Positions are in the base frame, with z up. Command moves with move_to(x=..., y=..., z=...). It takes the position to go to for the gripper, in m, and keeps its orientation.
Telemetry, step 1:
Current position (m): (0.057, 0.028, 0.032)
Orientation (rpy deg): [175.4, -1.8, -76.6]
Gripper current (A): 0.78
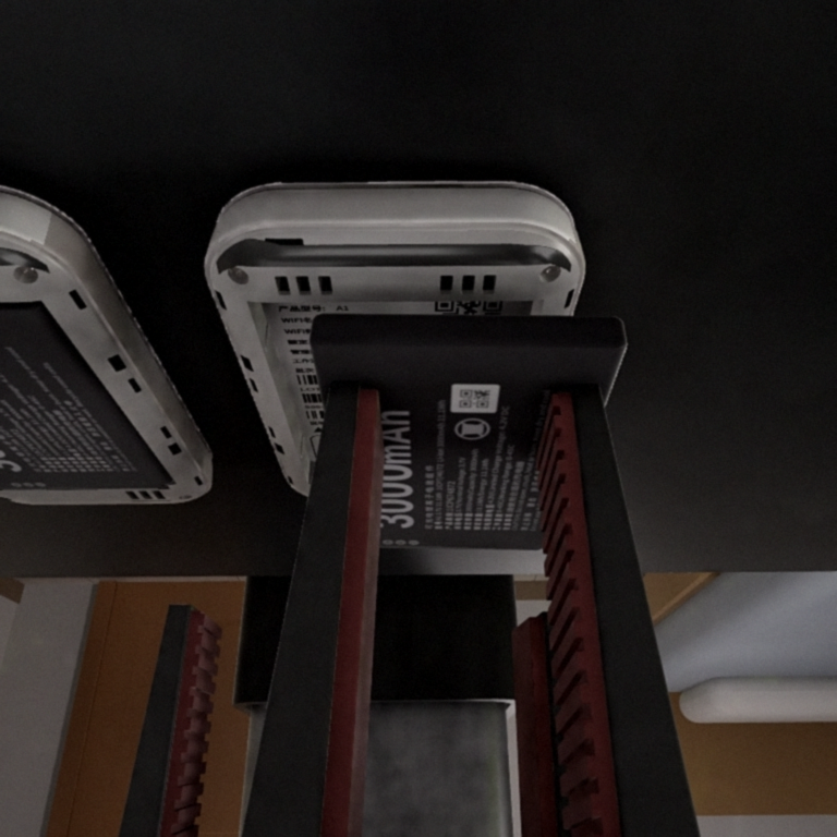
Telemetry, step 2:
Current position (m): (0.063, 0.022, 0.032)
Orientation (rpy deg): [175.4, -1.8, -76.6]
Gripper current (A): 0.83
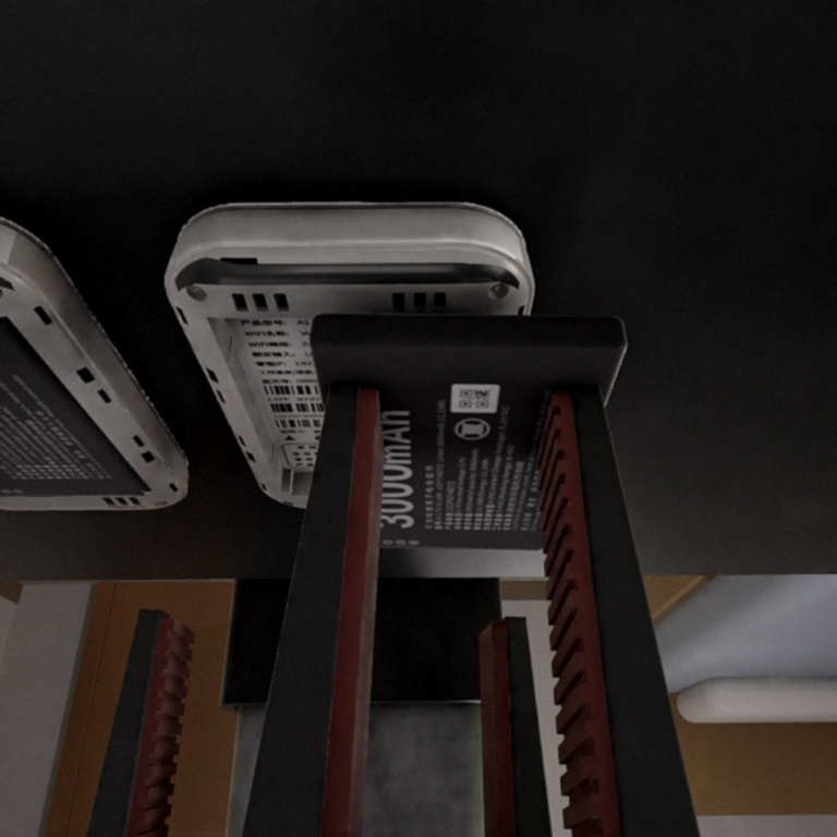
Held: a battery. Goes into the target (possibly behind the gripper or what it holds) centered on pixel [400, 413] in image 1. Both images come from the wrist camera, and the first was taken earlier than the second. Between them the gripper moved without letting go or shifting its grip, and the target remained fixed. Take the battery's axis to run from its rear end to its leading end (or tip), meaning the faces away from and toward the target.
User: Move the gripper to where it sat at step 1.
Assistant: move_to(x=0.057, y=0.028, z=0.032)
